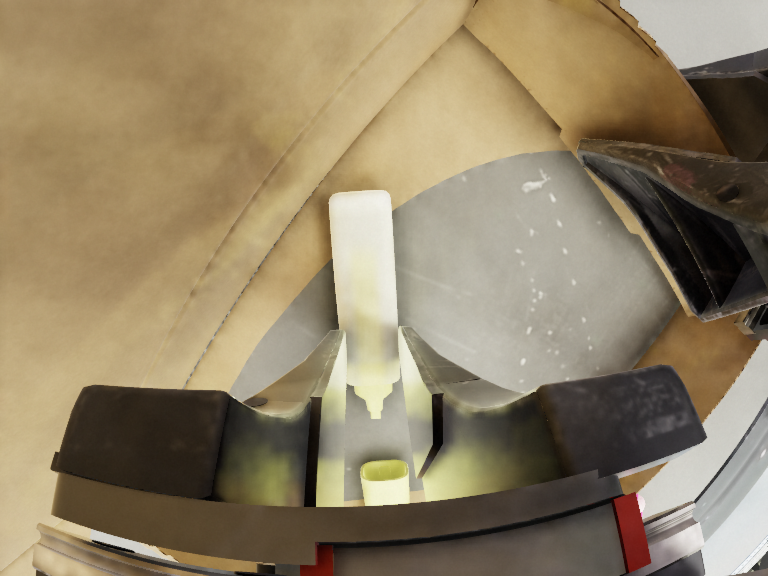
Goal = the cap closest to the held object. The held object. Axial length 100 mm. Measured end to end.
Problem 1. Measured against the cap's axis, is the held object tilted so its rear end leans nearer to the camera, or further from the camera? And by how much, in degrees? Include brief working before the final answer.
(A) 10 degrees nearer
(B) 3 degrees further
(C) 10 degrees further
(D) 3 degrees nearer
If it were straight, the held object would be seen about 55° from end-on
It's seen about 52° from end-on
Its rear end leans 55 - 52 = 3° nearer to the camera, so its leading end points further from the camera
Final answer: D
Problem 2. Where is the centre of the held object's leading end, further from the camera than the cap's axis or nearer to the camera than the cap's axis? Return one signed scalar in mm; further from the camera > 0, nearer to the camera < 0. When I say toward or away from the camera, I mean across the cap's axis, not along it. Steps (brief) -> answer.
Leading end at [375, 418], cap at [384, 470]
Gap along the axis ≈ 30.8 mm
Pushed straight in, it lands at [380, 466]
Its miss has a component of 3.7 px further from the camera
Scale that way ≈ 1.31 px/mm
Offset = 3.7 / 1.31 = 2.8 mm
Final answer: 2.8
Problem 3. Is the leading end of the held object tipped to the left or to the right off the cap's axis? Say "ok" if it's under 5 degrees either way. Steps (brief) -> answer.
Leading end at [375, 418]
50 mm back along its center line: [368, 318]
If it were straight, that would be at [366, 316]
The difference has a component of 1.0 px to the right
At about 2.48 px/mm, that's 1.0 / 2.48 = 0.4 mm
Its rear end leans asin(0.4 / 50) = 0° that way
Final answer: ok
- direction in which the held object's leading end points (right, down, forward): [0.05, 0.95, 0.31]
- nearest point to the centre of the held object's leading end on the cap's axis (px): [379, 421]
